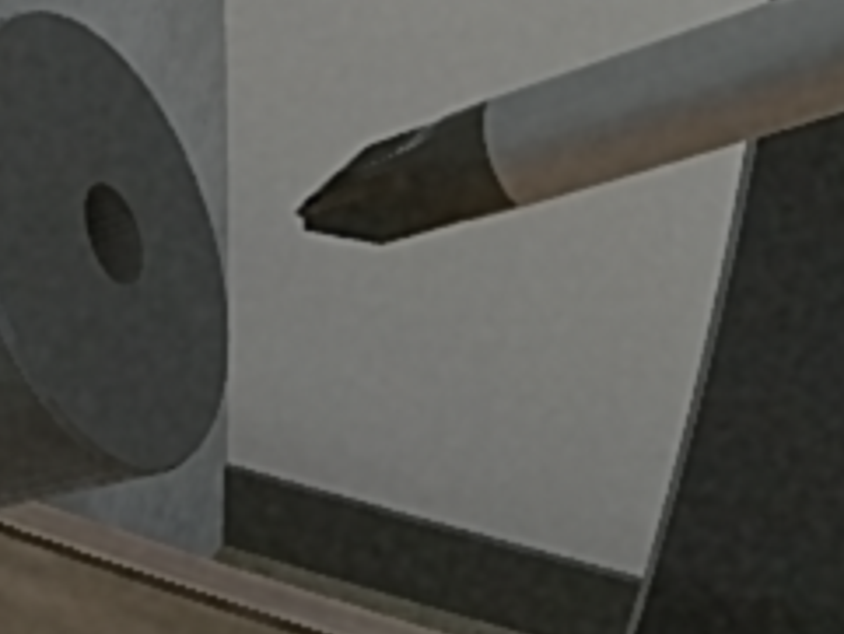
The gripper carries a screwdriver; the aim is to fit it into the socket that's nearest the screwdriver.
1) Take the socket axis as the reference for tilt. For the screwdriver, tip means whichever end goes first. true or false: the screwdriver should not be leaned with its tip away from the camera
true
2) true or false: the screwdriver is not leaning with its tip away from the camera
false
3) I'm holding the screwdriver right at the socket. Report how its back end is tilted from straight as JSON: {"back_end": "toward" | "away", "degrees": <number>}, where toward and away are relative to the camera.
{"back_end": "toward", "degrees": 13.4}
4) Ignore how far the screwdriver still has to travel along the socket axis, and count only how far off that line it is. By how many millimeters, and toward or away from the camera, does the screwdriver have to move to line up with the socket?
0.8 mm toward the camera.
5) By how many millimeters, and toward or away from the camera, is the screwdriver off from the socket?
0.8 mm away from the camera.
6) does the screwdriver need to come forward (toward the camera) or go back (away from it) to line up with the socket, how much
forward, 0.8 mm
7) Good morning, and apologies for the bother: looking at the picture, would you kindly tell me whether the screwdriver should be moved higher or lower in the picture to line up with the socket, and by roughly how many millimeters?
Higher, by 2.5 mm
